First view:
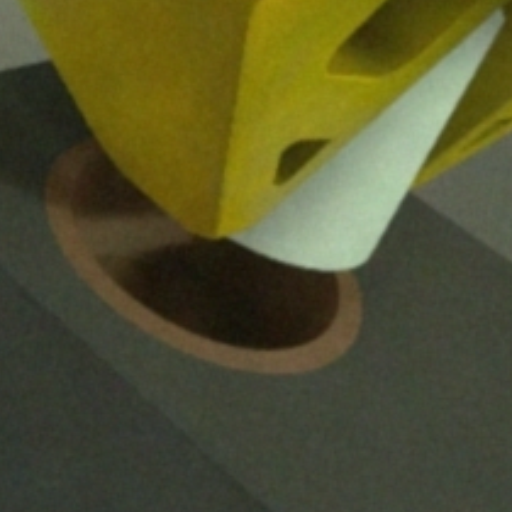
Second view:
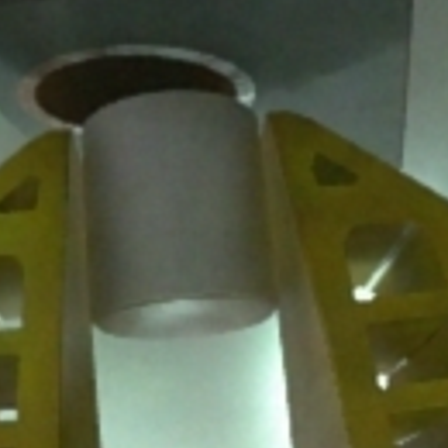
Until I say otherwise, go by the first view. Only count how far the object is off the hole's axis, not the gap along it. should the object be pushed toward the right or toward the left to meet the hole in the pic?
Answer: toward the left

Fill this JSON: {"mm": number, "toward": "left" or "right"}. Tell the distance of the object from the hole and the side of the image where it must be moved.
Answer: {"mm": 2, "toward": "left"}

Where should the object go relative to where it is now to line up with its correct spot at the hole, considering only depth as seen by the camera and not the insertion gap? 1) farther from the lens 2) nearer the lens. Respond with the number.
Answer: 2

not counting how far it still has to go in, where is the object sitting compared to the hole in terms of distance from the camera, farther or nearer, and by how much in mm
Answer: farther, 4 mm

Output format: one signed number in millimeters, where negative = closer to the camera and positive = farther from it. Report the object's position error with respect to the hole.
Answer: 4

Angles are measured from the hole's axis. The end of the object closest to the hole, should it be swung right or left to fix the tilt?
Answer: It should be swung left.

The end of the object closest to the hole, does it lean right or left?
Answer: It leans right.

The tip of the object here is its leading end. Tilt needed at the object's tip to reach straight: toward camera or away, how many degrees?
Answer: Away, 4.8°
